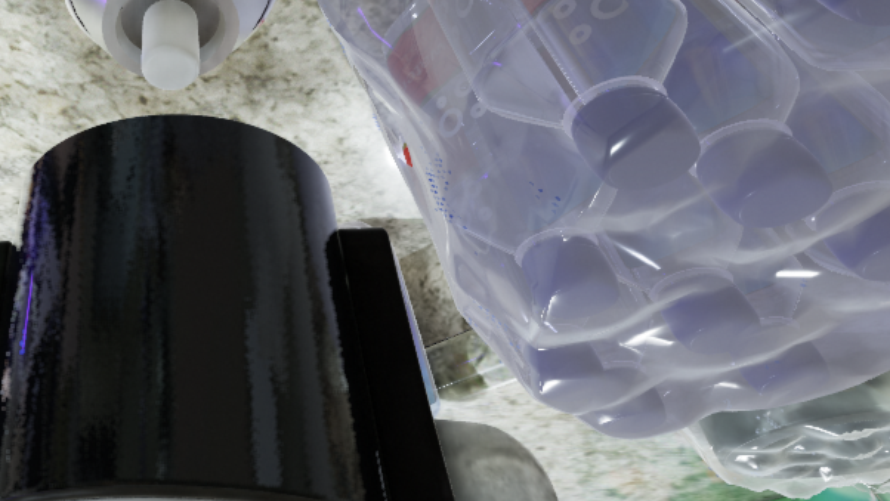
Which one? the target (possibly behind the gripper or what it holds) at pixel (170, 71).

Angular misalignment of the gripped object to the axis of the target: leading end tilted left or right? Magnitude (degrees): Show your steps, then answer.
Leading end at (174, 212)
30 mm back along its center line: (175, 396)
If it were straight, that would be at (176, 388)
The difference has a component of 1.0 px left
At about 7.23 px/mm, that's 1.0 / 7.23 = 0.1 mm
Its tail end leans asin(0.1 / 30) = 0° that way
Answer: 0 degrees
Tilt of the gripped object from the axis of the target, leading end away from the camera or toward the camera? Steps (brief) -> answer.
Leading end at (174, 212)
30 mm back along its center line: (175, 396)
If it were straight, that would be at (176, 388)
The difference has a component of 9.2 px away from the camera
At about 3.21 px/mm, that's 9.2 / 3.21 = 2.9 mm
Its tail end leans asin(2.9 / 30) = 6° that way, so its leading end points toward the camera
Answer: Toward
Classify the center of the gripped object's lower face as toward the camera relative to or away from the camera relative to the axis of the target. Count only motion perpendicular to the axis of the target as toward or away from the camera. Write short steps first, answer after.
Leading end at (174, 212), target at (170, 71)
Gap along the axis ≈ 33.2 mm
Pushed straight on, it lands at (172, 83)
Its miss has a component of 11.8 px away from the camera
Scale that way ≈ 3.69 px/mm
Offset = 11.8 / 3.69 = 3.2 mm
Answer: Away
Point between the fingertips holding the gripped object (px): (173, 246)
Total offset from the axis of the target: 3.2 mm
